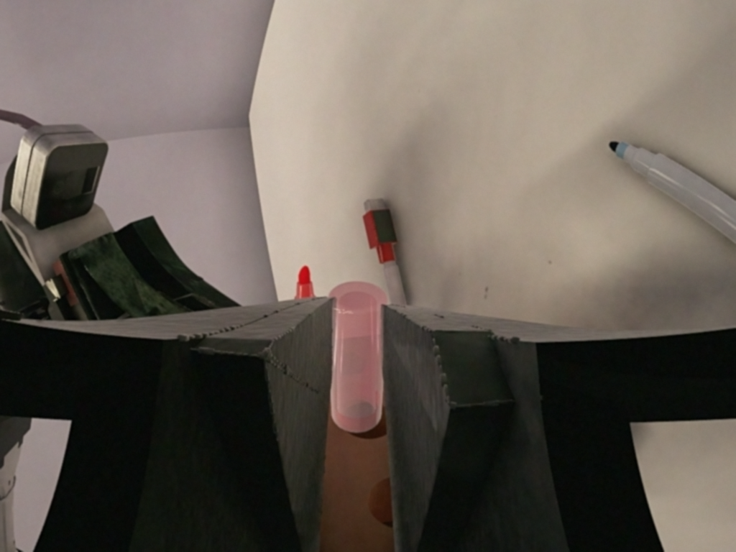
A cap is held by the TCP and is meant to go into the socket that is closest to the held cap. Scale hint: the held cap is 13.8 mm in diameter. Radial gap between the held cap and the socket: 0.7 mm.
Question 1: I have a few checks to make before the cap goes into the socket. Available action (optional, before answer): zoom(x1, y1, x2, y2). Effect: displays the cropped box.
zoom(230, 260, 480, 510)
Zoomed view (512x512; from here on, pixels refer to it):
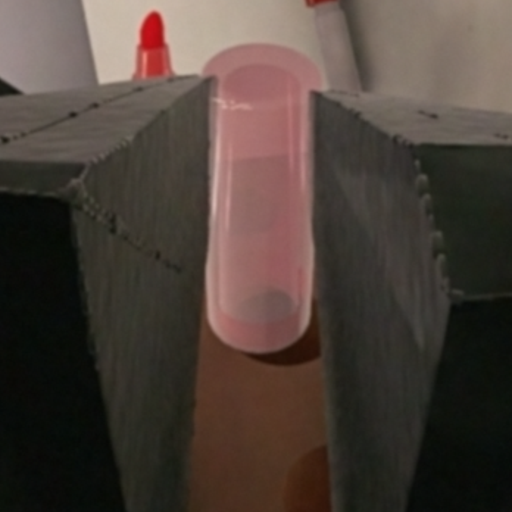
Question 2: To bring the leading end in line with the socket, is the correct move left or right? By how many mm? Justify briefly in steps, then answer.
Leading end at (258, 313), socket at (283, 326)
Gap along the axis ≈ 2.6 mm
Pushed straight in, it lands at (258, 326)
Its miss has a component of 24.5 px left
Scale that way ≈ 7.27 px/mm
Offset = 24.5 / 7.27 = 3.4 mm
Answer: 3.4 mm right
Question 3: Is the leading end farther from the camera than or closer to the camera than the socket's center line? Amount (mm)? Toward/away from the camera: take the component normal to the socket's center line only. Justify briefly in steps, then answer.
Leading end at (258, 313), socket at (283, 326)
Gap along the axis ≈ 2.6 mm
Pushed straight in, it lands at (258, 326)
Its miss has a component of 1.0 px closer to the camera
Scale that way ≈ 4.94 px/mm
Offset = 1.0 / 4.94 = 0.2 mm
Answer: 0.2 mm closer
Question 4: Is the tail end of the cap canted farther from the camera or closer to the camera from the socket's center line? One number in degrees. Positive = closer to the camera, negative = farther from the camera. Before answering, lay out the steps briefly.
If it were straight, the cap would be seen about 47° from end-on
It's seen about 39° from end-on
Its tail end leans 47 - 39 = 8° closer to the camera, so its leading end points farther from the camera
Answer: +8
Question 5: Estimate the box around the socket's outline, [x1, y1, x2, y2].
[227, 291, 337, 366]
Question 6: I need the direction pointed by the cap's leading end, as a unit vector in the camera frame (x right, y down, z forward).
[-0.03, 0.88, 0.48]
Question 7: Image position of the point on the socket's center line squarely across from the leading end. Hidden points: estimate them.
(283, 313)
